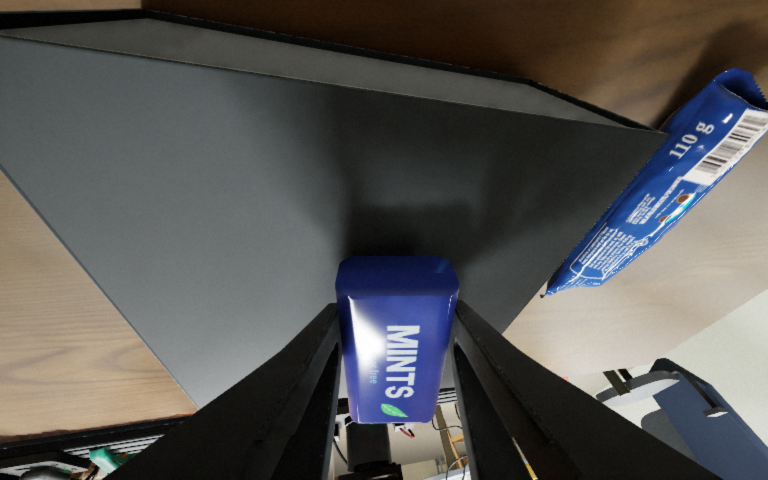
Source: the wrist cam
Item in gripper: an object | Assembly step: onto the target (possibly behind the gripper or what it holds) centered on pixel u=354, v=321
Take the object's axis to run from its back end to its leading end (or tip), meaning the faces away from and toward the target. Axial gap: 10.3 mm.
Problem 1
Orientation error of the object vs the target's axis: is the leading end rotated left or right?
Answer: Right

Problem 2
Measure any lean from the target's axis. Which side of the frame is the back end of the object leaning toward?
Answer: Left

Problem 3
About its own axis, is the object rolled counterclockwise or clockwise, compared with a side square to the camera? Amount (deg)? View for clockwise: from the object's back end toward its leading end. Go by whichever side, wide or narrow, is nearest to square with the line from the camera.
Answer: 3.2 degrees clockwise

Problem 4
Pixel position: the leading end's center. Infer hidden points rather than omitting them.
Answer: [392, 327]

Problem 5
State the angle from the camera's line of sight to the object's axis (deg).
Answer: 48.8

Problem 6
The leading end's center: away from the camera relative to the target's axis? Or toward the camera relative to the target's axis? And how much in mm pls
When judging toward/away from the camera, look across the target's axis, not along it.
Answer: 8 mm toward

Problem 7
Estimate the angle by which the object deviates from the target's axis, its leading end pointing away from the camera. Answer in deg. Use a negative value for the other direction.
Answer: 11.6

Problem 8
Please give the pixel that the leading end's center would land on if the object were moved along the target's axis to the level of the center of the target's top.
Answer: [389, 307]

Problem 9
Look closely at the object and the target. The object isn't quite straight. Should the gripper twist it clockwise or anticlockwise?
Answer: clockwise

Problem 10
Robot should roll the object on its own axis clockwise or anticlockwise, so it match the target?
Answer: clockwise

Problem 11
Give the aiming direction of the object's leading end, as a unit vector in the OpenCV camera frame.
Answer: [-0.01, -0.51, 0.86]
